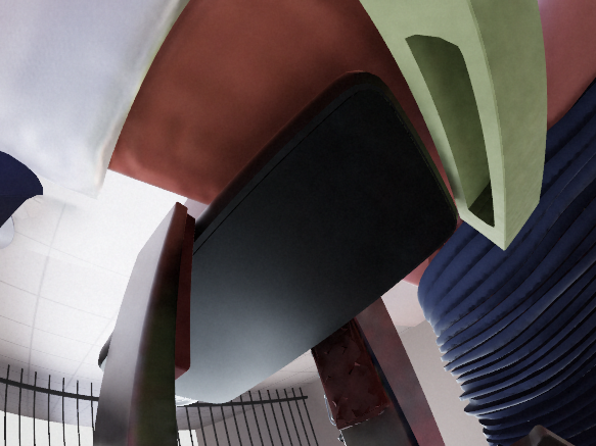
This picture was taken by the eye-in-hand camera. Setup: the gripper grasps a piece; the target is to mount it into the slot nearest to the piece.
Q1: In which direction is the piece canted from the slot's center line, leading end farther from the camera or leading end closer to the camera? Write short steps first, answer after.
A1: If it were straight, the piece would be seen about 69° from end-on
It's seen about 75° from end-on
Its tail end leans 75 - 69 = 6° farther from the camera, so its leading end points closer to the camera
Answer: closer

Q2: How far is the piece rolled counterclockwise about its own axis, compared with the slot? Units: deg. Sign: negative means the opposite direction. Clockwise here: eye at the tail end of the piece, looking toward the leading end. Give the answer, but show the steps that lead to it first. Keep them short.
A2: Across its leading end, its midline runs from [373, 70] to [456, 212]
Matched to the slot, that would run from [385, 74] to [448, 204]
So it's rolled about 9° counterclockwise
Answer: 9

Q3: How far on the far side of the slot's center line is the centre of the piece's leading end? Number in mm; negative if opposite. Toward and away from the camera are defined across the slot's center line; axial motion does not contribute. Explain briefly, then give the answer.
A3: Leading end at [427, 155], slot at [469, 157]
Gap along the axis ≈ 3.6 mm
Pushed straight in, it lands at [434, 146]
Its miss has a component of 14.8 px farther from the camera
Scale that way ≈ 1.45 px/mm
Offset = 14.8 / 1.45 = 10.2 mm
Answer: 10.2

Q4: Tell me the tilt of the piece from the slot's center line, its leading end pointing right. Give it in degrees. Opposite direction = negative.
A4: 7
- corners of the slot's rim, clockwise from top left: [401, 33], [457, 40], [494, 229], [468, 211]
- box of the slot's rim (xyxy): [401, 33, 494, 229]
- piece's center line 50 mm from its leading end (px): [301, 267]
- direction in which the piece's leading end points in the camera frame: [0.72, -0.65, -0.26]
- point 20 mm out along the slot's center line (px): [421, 214]
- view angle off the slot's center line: 64°
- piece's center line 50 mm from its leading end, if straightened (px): [311, 283]
